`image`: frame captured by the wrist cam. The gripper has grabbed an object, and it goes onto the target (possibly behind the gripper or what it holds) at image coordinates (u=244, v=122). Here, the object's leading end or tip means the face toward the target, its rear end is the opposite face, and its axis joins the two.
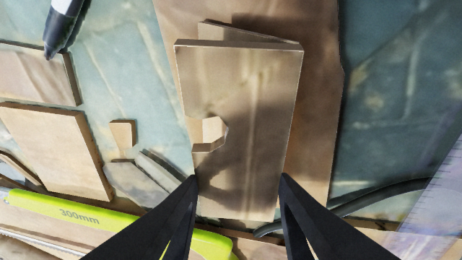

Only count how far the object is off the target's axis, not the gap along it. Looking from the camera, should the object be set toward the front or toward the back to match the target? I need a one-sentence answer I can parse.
It should be set toward the front.
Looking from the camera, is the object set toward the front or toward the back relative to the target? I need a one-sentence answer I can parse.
It is set toward the back.
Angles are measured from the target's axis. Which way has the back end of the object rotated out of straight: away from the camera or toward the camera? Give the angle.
Away from the camera, 2°
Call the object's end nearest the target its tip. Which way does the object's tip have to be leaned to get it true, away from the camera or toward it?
Away
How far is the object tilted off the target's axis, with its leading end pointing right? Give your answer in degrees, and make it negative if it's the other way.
-11
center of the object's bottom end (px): [238, 150]
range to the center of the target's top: 12.4 cm
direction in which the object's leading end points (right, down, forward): [0.03, -0.58, 0.81]
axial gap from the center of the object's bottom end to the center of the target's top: 20.3 mm
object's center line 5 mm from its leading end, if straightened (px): [236, 156]
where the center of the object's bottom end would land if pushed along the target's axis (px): [244, 130]
